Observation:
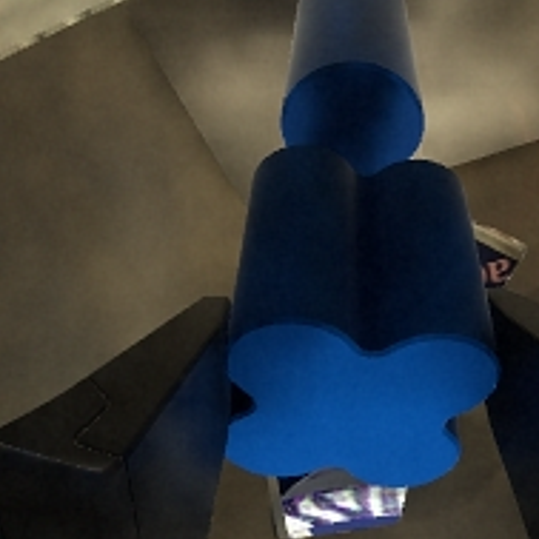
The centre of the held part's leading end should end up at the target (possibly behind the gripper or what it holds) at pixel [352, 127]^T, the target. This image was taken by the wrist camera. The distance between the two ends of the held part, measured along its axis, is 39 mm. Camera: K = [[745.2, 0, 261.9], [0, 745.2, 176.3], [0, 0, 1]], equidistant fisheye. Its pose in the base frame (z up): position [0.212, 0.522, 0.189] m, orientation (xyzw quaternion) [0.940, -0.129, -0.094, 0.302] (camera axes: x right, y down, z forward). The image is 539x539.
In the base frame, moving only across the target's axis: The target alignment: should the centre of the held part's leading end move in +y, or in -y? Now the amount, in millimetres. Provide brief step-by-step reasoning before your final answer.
Move right ≈ 0.3 mm, along [0.97, -0.24, 0.00]
Move away from the camera ≈ -5.9 mm, along [-0.24, -0.97, 0.00]
y: 0.3 × -0.24 + -5.9 × -0.97 = 5.7 mm
Answer: +y, 5.7 mm
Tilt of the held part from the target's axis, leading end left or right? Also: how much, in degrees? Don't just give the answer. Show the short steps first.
Leading end at (350,236)
30 mm back along its center line: (351,366)
If it were straight, that would be at (348,368)
The difference has a component of 3.0 px right
At about 6.8 px/mm, that's 3.0 / 6.8 = 0.4 mm
Its rear end leans asin(0.4 / 30) = 1° that way, so its leading end points left
Answer: left, 1 degree
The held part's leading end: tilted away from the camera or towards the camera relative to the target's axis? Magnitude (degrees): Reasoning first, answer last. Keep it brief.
If it were straight, the held part would be seen about 41° from end-on
It's seen about 40° from end-on
Its rear end leans 41 - 40 = 1° towards the camera, so its leading end points away from the camera
Answer: away, 1 degree
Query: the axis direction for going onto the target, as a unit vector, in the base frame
[0.00, 0.00, -1.00]
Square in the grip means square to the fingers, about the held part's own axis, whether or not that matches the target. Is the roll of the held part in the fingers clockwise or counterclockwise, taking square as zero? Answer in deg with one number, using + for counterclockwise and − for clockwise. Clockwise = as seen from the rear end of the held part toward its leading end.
-8
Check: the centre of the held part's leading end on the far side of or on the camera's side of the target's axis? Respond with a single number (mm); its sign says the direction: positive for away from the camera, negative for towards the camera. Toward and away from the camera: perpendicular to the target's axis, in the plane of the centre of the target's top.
5.9
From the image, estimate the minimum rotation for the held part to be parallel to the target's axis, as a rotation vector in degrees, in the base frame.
[1, -1, 0]
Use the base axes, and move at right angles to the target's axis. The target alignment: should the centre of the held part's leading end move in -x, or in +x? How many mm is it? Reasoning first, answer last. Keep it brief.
Move right ≈ 0.3 mm, along [0.97, -0.24, 0.00]
Move away from the camera ≈ -5.9 mm, along [-0.24, -0.97, 0.00]
x: 0.3 × 0.97 + -5.9 × -0.24 = 1.7 mm
Answer: +x, 1.7 mm
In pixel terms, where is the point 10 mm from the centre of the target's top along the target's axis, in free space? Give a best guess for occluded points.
(352,156)
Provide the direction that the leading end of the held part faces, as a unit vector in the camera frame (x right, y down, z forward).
[0.09, -0.58, 0.81]
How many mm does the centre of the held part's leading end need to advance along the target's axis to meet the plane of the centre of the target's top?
26.0 mm
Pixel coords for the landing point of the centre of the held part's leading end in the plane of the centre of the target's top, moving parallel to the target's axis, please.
(351,152)
